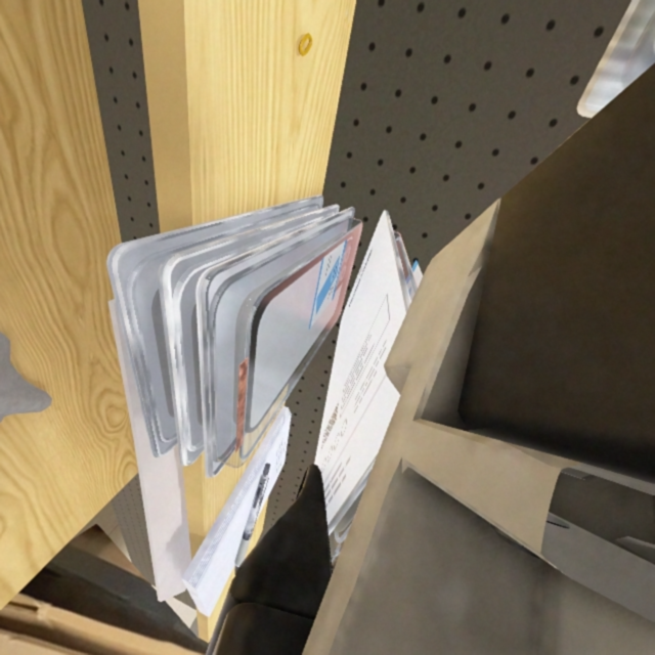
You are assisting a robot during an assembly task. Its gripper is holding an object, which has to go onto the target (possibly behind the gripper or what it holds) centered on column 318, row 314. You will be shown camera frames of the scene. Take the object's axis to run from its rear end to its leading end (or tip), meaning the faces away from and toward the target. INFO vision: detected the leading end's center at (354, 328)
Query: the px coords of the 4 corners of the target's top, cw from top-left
(242, 306), (365, 219), (340, 316), (234, 482)
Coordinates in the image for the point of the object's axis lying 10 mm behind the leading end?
(370, 333)
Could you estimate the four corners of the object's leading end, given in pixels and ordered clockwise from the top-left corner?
(384, 206), (423, 389), (293, 575), (341, 316)
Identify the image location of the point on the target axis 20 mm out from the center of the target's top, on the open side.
(348, 324)
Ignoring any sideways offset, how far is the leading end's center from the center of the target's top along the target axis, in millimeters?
25 mm
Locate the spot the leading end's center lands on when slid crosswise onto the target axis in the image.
(356, 327)
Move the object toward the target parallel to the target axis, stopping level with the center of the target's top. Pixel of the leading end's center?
(314, 314)
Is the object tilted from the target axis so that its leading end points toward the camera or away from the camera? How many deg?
12 deg toward
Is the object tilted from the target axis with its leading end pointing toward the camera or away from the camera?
toward
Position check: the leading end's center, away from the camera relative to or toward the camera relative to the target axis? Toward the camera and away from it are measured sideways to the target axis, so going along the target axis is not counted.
toward
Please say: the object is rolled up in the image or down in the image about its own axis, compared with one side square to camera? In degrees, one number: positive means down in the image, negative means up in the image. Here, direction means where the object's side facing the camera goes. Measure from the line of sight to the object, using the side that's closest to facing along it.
31
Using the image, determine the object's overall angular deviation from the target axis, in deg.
12
